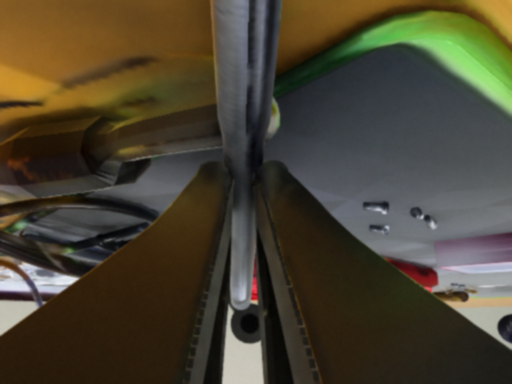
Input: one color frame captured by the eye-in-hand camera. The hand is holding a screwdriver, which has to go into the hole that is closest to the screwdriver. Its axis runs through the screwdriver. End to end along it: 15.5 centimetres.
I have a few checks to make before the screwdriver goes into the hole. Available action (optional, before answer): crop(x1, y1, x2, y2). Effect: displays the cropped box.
crop(180, 280, 280, 380)
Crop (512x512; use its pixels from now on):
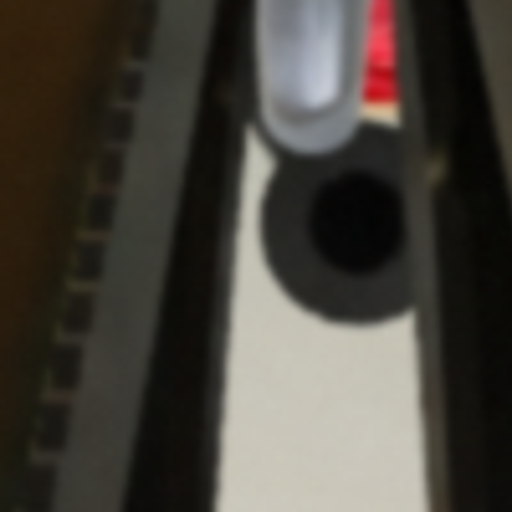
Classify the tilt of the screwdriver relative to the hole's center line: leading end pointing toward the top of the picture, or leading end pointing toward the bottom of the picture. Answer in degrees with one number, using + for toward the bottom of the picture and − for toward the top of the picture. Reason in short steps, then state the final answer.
Leading end at (311, 103)
10 mm back along its center line: (312, 61)
If it were straight, that would be at (314, 95)
The difference has a component of 34.2 px toward the top of the picture
At about 15.53 px/mm, that's 34.2 / 15.53 = 2.2 mm
Its tail end leans asin(2.2 / 10) = 13° that way, so its leading end points toward the bottom of the picture
Final answer: 13
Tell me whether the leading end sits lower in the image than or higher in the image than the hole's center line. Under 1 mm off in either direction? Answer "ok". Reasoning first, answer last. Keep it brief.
Leading end at (311, 103), hole at (359, 222)
Gap along the axis ≈ 21.4 mm
Pushed straight in, it lands at (307, 117)
Its miss has a component of 104.5 px toward the top of the picture
Scale that way ≈ 13.24 px/mm
Offset = 104.5 / 13.24 = 7.9 mm
Final answer: Higher
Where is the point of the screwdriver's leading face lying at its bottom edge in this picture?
(311, 154)
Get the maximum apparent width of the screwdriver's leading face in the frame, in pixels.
102 px
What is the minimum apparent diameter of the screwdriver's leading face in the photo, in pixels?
99 px
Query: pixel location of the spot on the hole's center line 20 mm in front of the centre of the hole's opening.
(369, 221)
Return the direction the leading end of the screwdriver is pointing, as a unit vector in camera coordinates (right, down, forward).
[-0.03, 0.48, 0.87]
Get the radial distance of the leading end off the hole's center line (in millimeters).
8.9 mm
